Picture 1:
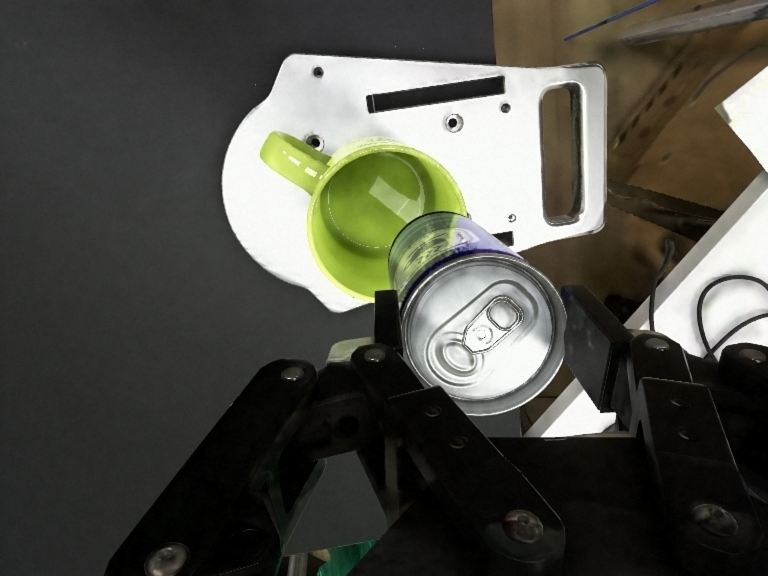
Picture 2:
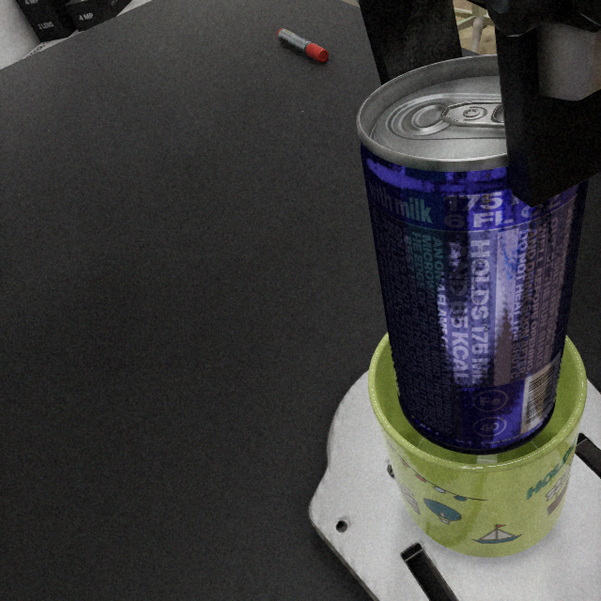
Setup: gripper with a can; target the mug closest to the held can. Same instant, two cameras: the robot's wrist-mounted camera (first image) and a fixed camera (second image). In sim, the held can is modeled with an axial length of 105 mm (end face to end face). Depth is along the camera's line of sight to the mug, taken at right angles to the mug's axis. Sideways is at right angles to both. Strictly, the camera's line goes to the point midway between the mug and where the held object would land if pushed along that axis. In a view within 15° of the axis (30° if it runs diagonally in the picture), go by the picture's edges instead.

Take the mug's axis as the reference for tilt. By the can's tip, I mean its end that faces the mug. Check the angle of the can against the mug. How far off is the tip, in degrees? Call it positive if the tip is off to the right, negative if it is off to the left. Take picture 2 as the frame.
-2°
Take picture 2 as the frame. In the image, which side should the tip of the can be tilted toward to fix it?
Right
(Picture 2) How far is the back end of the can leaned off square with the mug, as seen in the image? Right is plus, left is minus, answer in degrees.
2°
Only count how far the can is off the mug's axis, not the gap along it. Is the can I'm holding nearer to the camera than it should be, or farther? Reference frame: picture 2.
It's nearer than it should be.
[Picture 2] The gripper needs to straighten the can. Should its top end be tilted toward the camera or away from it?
toward
